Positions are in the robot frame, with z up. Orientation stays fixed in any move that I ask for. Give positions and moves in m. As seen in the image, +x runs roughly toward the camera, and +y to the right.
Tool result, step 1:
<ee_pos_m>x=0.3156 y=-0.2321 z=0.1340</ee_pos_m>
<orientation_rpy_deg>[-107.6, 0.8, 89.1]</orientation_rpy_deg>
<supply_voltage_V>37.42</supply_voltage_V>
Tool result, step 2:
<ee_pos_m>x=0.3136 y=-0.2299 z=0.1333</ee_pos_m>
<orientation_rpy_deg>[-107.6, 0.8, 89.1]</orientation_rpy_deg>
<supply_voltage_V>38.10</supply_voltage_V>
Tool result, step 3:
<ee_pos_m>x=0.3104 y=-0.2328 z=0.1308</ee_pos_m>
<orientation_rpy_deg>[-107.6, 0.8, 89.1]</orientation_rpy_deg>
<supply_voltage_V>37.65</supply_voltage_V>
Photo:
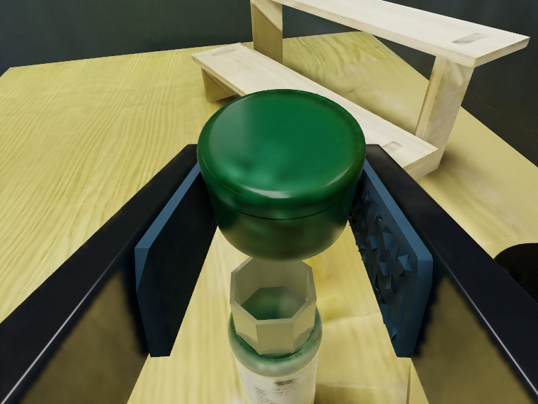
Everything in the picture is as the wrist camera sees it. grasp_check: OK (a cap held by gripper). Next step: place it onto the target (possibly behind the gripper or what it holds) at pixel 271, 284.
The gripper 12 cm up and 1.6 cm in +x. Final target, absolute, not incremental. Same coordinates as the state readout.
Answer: x=0.3264 y=-0.2328 z=0.2508
